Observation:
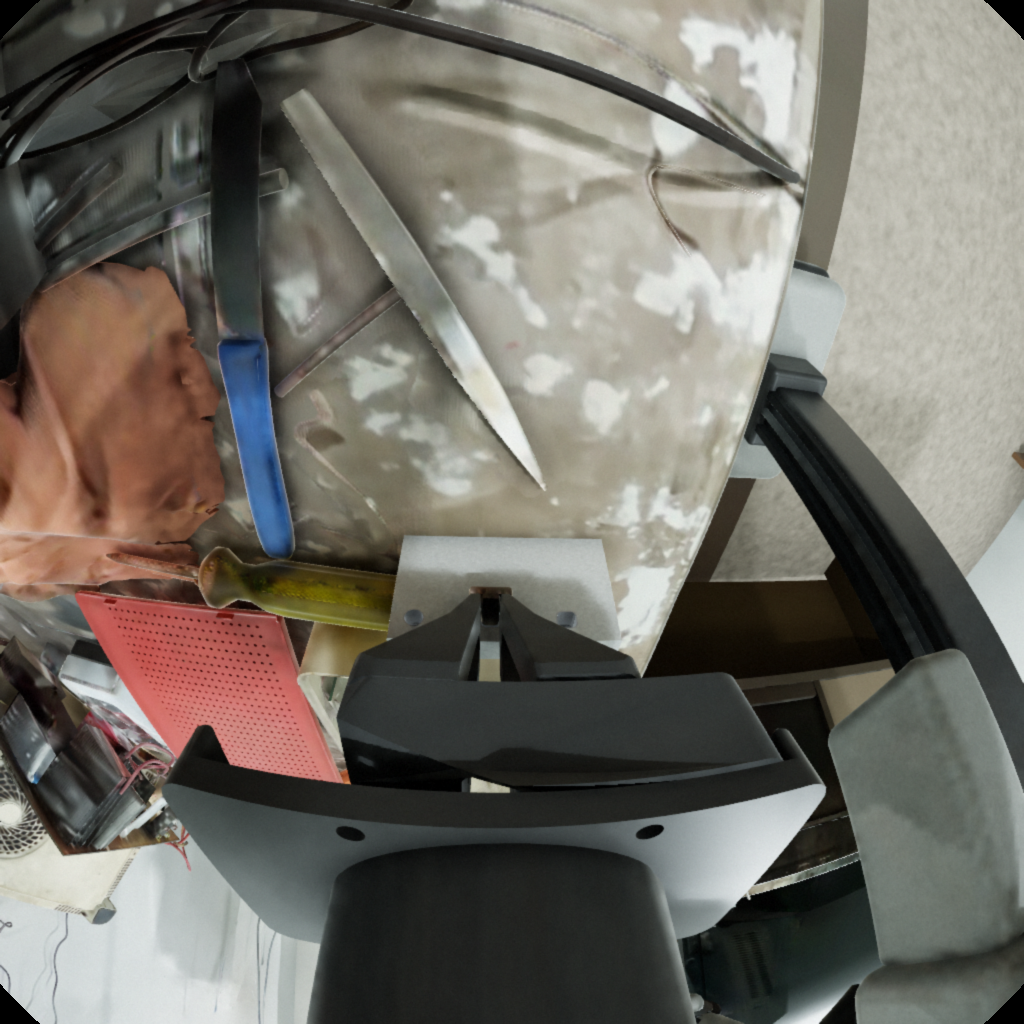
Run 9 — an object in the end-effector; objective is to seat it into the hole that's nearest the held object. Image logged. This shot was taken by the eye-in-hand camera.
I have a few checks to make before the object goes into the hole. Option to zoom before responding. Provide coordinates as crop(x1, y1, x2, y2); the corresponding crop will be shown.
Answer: crop(440, 570, 540, 670)
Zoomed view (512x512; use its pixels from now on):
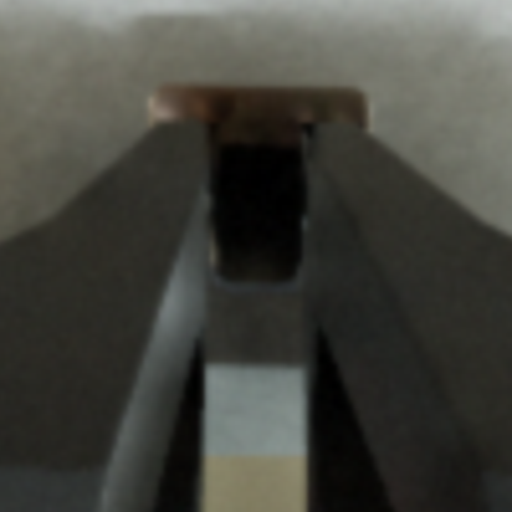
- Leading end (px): x=255, y=259
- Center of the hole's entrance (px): x=258, y=252
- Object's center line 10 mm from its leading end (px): x=259, y=155
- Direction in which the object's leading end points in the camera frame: [-0.06, 0.81, 0.58]
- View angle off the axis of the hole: 34°
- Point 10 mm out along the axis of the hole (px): x=261, y=167
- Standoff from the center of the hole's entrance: 6 mm
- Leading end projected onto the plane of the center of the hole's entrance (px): x=254, y=311
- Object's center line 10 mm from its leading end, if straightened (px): x=258, y=171
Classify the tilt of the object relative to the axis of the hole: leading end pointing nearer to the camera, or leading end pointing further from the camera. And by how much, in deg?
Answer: 7° nearer
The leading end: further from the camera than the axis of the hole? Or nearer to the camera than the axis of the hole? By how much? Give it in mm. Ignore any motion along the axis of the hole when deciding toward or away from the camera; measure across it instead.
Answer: 5 mm nearer
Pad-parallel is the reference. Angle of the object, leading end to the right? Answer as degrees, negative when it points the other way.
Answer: 0
